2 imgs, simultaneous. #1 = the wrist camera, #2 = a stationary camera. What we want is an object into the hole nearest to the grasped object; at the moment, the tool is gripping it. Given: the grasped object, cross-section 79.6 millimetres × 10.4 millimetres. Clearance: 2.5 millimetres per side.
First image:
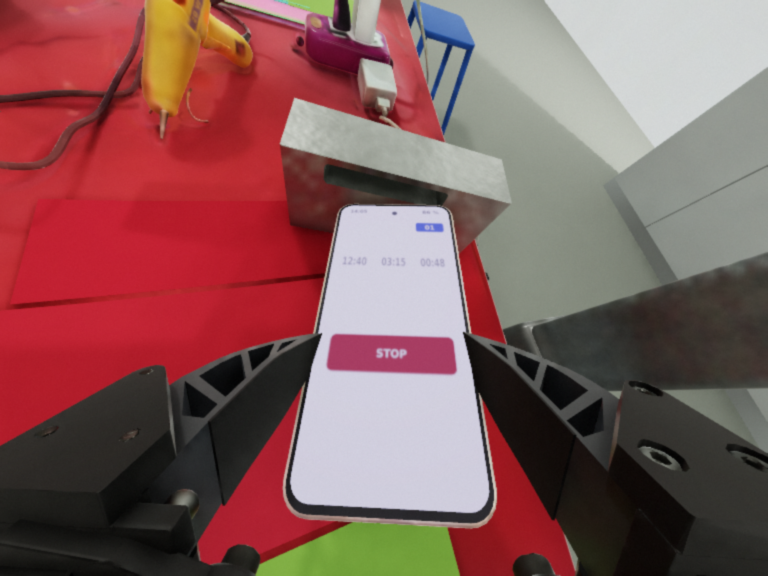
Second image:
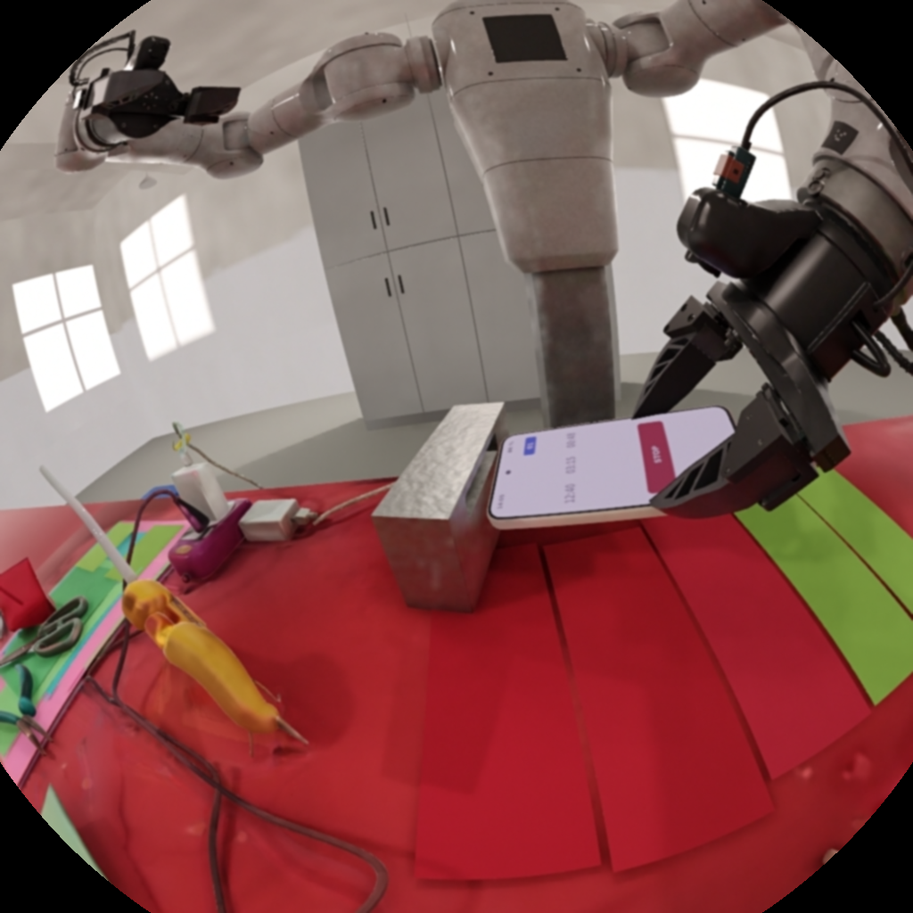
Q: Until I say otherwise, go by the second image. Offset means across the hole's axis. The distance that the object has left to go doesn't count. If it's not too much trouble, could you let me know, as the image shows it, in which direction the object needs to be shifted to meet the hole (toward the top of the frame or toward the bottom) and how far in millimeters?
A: Toward the top of the frame, 6 mm
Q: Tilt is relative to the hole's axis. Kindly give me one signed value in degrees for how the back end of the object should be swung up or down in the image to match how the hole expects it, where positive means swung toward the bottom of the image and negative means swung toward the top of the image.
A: +5°
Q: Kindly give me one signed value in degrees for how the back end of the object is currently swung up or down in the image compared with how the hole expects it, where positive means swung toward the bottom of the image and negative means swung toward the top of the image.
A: -5°
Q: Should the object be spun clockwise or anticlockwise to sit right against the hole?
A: clockwise
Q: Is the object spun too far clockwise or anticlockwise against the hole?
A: anticlockwise
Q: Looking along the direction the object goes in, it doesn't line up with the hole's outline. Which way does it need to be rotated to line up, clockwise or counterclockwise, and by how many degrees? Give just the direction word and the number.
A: clockwise 16
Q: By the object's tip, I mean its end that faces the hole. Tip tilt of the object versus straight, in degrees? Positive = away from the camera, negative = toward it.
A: +6°
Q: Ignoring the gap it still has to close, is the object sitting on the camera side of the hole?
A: No
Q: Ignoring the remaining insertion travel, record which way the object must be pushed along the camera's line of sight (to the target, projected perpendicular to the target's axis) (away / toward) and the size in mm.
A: Toward, 15 mm
